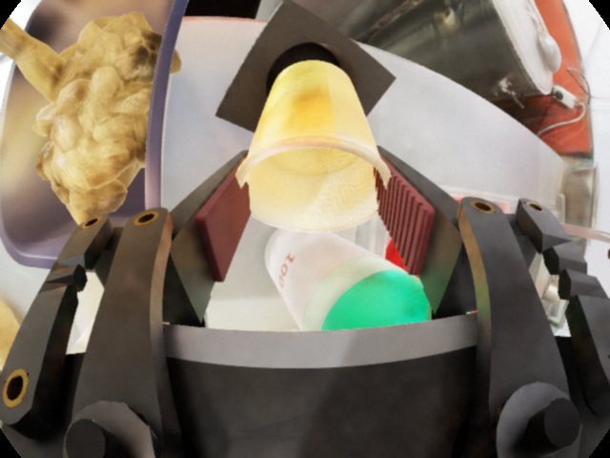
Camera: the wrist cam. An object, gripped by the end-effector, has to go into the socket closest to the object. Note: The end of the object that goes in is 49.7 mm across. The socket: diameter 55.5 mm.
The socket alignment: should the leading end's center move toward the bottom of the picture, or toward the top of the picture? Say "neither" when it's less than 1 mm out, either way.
Up

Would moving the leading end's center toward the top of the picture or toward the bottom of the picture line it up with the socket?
Up

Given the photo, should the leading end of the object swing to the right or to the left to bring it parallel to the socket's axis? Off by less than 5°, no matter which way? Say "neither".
Left

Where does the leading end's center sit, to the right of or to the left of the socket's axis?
Left

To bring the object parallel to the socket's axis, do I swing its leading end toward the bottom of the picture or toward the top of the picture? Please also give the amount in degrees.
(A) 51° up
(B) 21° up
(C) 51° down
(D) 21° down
D

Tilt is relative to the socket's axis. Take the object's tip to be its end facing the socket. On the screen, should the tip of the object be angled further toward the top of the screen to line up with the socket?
No
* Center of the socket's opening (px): (312, 86)
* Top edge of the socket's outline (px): (313, 42)
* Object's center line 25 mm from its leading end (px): (313, 121)
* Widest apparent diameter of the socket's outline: 90 px
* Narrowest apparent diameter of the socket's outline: 85 px
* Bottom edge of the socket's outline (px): (312, 128)
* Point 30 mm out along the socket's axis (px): (327, 97)
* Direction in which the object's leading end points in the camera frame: [0.02, -0.90, 0.44]
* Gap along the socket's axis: 11.0 mm
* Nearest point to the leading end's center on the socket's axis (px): (317, 89)
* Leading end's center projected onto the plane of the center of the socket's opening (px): (308, 90)
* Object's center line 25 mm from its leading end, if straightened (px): (325, 105)
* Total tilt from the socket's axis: 24°
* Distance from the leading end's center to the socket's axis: 3.5 mm
